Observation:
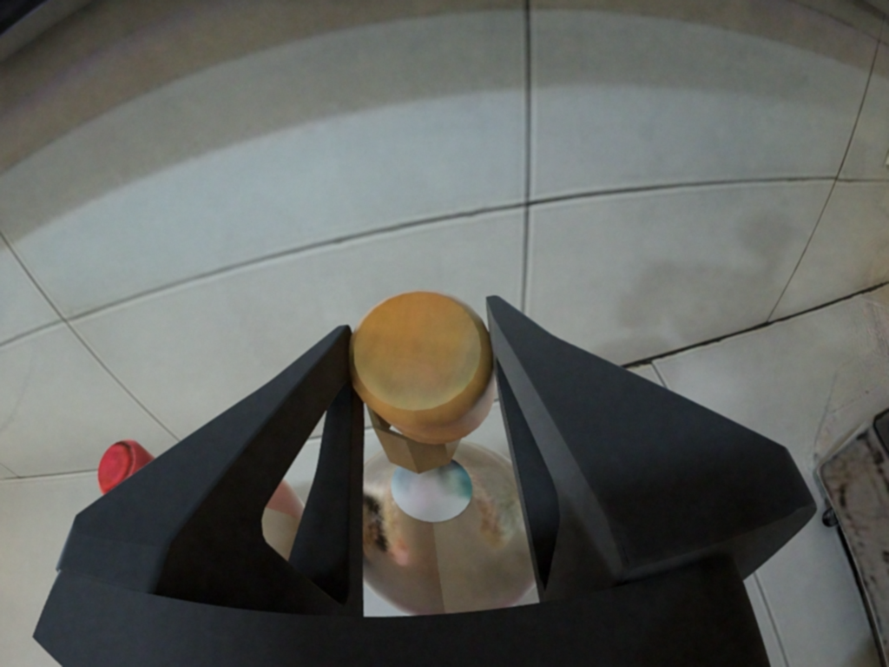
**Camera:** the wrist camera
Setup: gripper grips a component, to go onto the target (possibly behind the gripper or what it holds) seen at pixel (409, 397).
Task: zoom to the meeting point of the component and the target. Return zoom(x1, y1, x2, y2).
zoom(330, 260, 560, 490)
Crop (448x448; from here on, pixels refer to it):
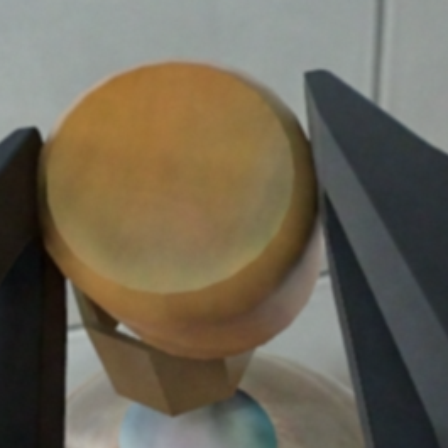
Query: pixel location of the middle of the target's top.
[155, 268]
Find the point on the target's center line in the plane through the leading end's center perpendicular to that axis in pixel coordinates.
[147, 241]
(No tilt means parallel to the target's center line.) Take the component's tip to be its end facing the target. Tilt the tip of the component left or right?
Left
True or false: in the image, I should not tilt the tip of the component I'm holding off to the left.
False
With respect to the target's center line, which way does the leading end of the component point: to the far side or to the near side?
Far side
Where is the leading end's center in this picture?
[205, 245]
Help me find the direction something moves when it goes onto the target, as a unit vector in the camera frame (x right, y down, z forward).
[0.09, 0.65, 0.75]
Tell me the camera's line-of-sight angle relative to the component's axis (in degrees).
18°
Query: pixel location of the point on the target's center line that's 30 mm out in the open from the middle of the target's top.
[118, 141]
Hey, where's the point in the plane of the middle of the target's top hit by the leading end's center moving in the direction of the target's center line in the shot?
[211, 273]
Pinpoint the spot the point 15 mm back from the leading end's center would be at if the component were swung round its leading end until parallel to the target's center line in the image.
[193, 181]
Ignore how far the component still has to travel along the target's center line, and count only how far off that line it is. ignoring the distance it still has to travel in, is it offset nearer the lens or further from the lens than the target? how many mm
nearer the lens, 3.3 mm
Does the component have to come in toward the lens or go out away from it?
out
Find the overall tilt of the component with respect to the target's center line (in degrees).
17°
